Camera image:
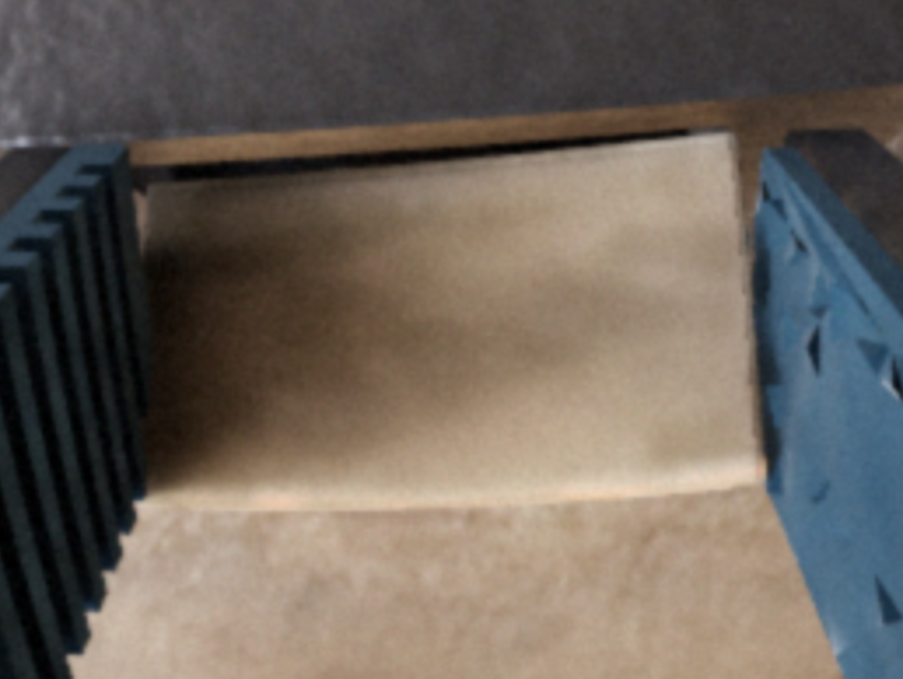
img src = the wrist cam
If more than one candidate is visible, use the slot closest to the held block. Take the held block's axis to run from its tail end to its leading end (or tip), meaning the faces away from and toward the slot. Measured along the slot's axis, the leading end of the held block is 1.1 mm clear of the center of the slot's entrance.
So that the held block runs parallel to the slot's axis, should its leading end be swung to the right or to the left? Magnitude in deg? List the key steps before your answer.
Leading end at (445, 184)
20 mm back along its center line: (456, 446)
If it were straight, that would be at (460, 446)
The difference has a component of 4.0 px to the left
At about 13.77 px/mm, that's 4.0 / 13.77 = 0.3 mm
Its tail end leans asin(0.3 / 20) = 1° that way, so its leading end points to the right
Answer: left, 1 deg
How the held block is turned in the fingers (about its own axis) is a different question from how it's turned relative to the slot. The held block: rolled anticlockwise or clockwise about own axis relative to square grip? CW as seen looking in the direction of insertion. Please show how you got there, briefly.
Across its leading end, its midline runs from (183, 205) to (730, 155)
Square in the fingers, that would run from (167, 193) to (724, 169)
So it's rolled about 10° anticlockwise
Answer: anticlockwise
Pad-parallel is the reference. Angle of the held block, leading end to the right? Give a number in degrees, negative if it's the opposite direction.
-1
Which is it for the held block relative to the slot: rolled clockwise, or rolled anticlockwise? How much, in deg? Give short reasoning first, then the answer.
Across its leading end, its midline runs from (183, 205) to (730, 155)
Matched to the slot, that would run from (171, 196) to (726, 165)
So it's rolled about 7° anticlockwise
Answer: anticlockwise, 7 deg
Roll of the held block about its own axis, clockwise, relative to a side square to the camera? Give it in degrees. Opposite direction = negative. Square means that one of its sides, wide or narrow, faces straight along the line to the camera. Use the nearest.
-10
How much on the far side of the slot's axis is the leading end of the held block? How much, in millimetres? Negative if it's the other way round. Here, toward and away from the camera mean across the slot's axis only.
-2.7
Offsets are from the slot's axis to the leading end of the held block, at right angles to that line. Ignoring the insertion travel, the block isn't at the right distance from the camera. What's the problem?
It's too close to the camera.
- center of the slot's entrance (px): (423, 180)
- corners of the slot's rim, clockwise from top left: (106, 167), (733, 124), (696, 185), (174, 219)
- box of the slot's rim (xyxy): [106, 124, 733, 219]
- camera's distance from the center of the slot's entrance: 8.7 cm
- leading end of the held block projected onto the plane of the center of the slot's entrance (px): (444, 170)
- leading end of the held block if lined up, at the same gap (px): (424, 194)
